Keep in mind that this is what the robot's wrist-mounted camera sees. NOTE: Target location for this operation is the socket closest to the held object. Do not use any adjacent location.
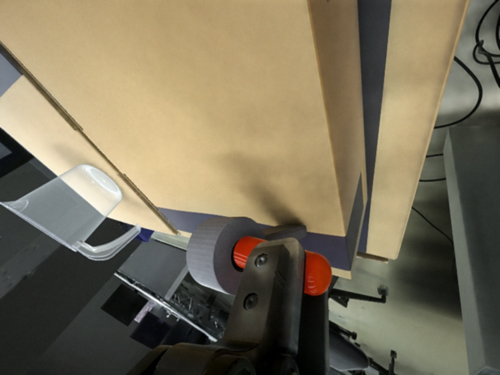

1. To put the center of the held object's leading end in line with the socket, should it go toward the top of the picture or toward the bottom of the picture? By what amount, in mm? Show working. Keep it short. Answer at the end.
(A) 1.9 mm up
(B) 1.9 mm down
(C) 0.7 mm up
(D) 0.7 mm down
Leading end at (245, 251), socket at (243, 254)
Gap along the axis ≈ 2.7 mm
Pushed straight in, it lands at (242, 250)
Its miss has a component of 3.6 px toward the top of the picture
Scale that way ≈ 1.89 px/mm
Offset = 3.6 / 1.89 = 1.9 mm
=> B

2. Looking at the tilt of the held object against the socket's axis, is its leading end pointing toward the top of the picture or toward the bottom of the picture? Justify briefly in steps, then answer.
Leading end at (245, 251)
30 mm back along its center line: (289, 265)
If it were straight, that would be at (292, 257)
The difference has a component of 8.4 px toward the bottom of the picture
At about 2.37 px/mm, that's 8.4 / 2.37 = 3.5 mm
Its rear end leans asin(3.5 / 30) = 7° that way, so its leading end points toward the top of the picture
=> up

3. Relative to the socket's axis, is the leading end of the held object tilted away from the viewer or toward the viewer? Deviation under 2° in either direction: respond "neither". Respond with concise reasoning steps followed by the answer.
Leading end at (245, 251)
30 mm back along its center line: (289, 265)
If it were straight, that would be at (292, 257)
The difference has a component of 2.1 px toward the viewer
At about 1.27 px/mm, that's 2.1 / 1.27 = 1.7 mm
Its rear end leans asin(1.7 / 30) = 3° that way, so its leading end points away from the viewer
=> away

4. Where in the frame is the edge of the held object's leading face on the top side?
(248, 236)

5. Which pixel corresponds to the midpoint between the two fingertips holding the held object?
(290, 263)

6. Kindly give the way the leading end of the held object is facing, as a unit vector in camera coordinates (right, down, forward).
[-0.66, 0.01, 0.75]
